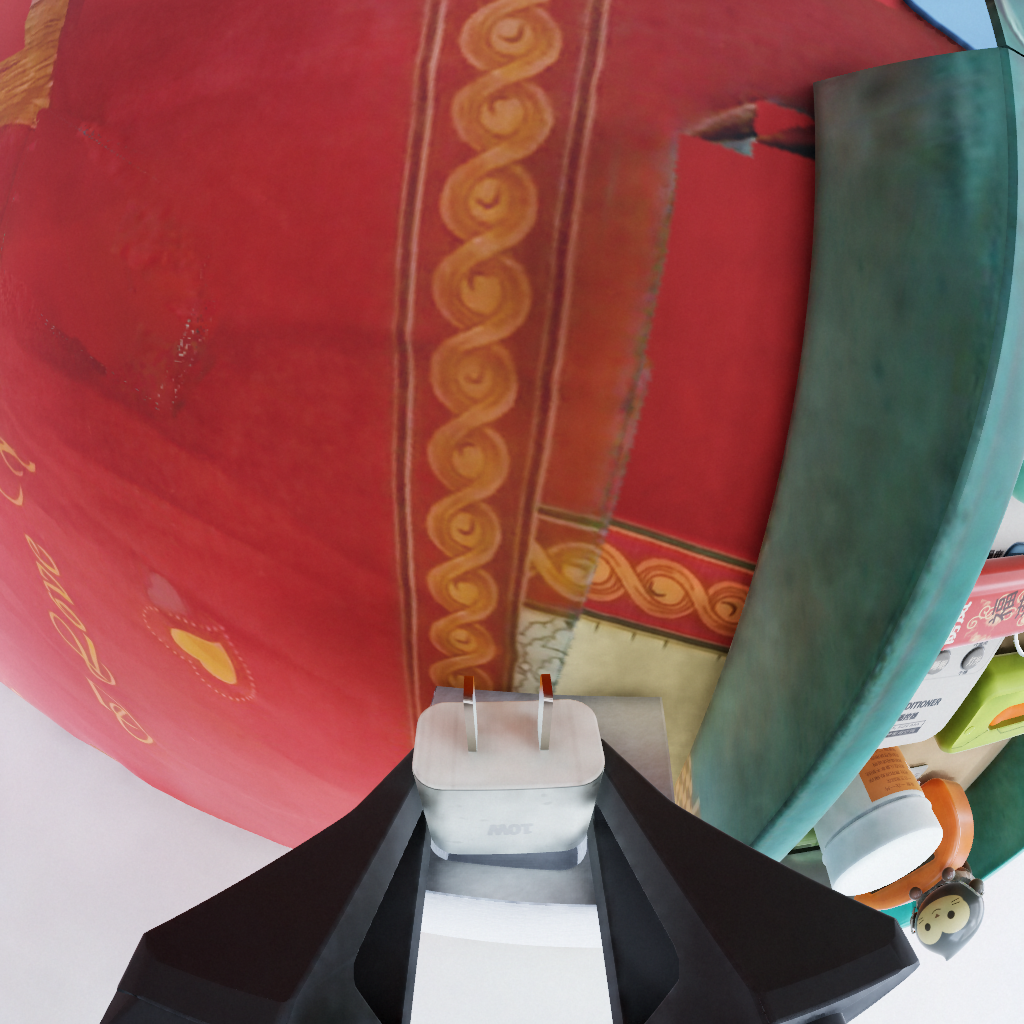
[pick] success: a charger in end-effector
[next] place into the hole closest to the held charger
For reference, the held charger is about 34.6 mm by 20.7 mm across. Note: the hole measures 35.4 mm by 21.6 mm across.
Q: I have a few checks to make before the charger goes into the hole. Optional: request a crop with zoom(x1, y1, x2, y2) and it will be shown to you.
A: zoom(360, 600, 650, 890)
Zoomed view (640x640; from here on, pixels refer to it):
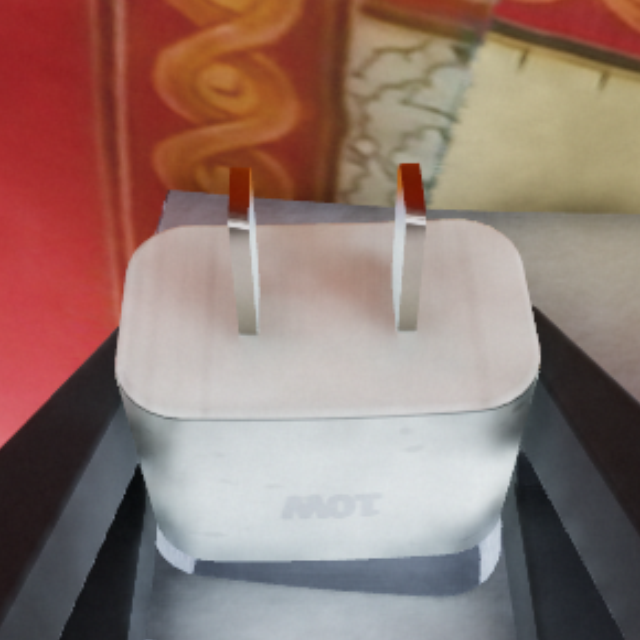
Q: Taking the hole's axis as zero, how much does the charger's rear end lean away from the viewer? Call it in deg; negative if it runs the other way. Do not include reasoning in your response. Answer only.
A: 1
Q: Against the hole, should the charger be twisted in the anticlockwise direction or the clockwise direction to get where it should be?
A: clockwise
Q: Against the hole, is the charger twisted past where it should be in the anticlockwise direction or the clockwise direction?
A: anticlockwise
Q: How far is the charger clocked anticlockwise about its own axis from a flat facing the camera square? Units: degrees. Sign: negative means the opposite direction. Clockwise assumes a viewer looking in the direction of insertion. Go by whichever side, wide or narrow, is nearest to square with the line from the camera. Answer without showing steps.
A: 2
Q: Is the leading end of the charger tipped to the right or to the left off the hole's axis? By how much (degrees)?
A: Left, 1°
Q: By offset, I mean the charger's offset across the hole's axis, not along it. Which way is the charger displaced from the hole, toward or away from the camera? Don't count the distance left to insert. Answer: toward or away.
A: away
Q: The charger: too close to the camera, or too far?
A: Too far
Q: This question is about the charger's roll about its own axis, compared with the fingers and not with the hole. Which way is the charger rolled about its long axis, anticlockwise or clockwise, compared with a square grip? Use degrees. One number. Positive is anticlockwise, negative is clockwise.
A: 1
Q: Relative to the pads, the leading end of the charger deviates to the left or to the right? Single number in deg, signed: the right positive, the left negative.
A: 1
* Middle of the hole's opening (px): (329, 497)
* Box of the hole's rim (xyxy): [154, 402, 501, 597]
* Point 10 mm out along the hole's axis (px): (327, 456)
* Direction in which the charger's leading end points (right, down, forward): [0.00, 0.88, 0.47]
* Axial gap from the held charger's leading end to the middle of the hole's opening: 2.0 mm
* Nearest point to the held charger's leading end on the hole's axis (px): (329, 489)
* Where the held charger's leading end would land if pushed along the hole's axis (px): (327, 484)
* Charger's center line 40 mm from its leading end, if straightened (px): (314, 251)
